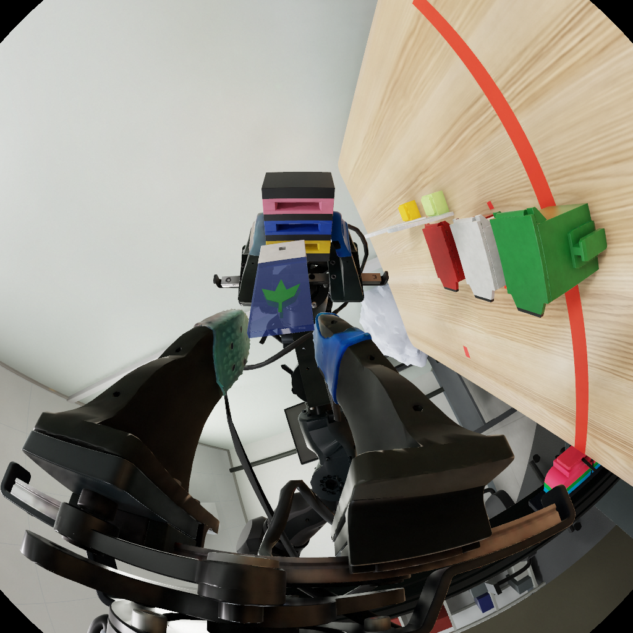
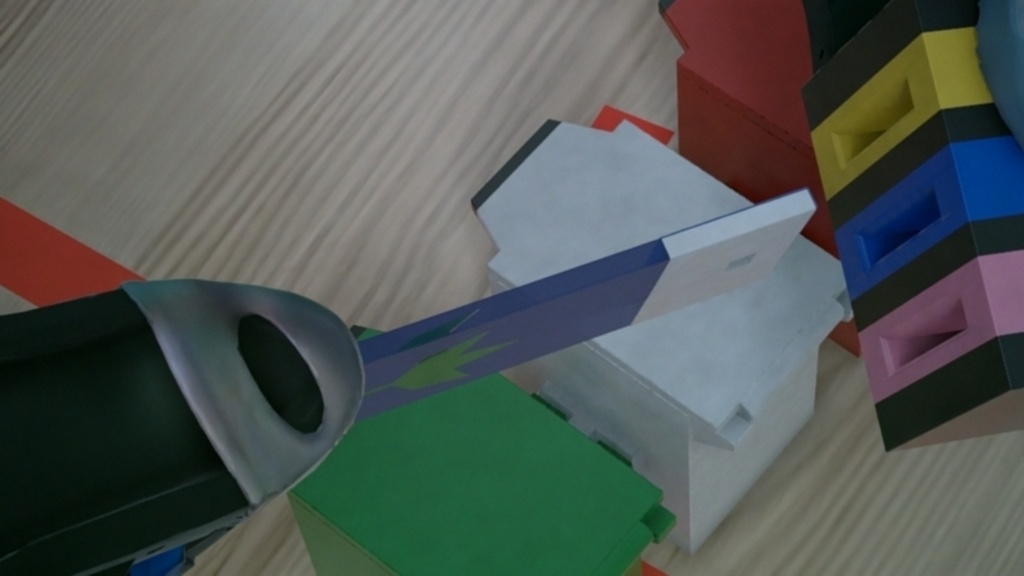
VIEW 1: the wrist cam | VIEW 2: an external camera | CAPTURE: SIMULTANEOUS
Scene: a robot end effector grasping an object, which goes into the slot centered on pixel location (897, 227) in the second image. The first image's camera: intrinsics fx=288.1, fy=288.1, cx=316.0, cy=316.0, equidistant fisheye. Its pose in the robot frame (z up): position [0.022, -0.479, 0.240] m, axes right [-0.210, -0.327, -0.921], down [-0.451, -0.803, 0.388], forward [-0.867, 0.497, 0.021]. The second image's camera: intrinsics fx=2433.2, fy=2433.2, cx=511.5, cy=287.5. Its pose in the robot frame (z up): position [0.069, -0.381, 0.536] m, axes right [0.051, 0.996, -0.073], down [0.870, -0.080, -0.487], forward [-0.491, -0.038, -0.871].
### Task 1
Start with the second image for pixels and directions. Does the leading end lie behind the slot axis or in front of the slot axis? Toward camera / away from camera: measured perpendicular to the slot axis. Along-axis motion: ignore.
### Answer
in front
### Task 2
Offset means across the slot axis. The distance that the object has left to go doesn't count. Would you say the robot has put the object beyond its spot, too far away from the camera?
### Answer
No
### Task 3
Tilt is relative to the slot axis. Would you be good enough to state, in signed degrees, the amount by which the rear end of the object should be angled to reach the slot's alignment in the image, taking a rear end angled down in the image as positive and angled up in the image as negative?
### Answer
-10°
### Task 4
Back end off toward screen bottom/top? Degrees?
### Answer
Toward screen bottom, 10°
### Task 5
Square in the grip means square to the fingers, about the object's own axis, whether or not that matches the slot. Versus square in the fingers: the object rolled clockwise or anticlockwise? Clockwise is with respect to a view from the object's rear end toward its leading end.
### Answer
anticlockwise
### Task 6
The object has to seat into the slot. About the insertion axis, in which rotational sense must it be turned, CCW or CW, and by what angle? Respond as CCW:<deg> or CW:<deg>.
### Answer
CW:7
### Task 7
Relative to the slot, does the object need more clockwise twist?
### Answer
Yes.
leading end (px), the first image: (283, 244)
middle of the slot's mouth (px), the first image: (298, 227)
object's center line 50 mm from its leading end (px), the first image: (281, 292)
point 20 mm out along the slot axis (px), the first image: (298, 245)
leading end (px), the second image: (787, 233)
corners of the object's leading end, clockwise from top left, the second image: (808, 185), (819, 207), (768, 278), (758, 257)
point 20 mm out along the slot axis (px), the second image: (768, 246)
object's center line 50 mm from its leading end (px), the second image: (454, 349)
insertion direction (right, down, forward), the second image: [0.95, -0.14, 0.28]
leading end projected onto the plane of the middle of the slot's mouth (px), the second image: (923, 214)
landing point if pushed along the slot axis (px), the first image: (284, 226)
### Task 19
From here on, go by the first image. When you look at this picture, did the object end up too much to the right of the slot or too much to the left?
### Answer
left
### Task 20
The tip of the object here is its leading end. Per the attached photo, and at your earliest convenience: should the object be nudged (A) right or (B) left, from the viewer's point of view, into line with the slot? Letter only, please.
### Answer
A
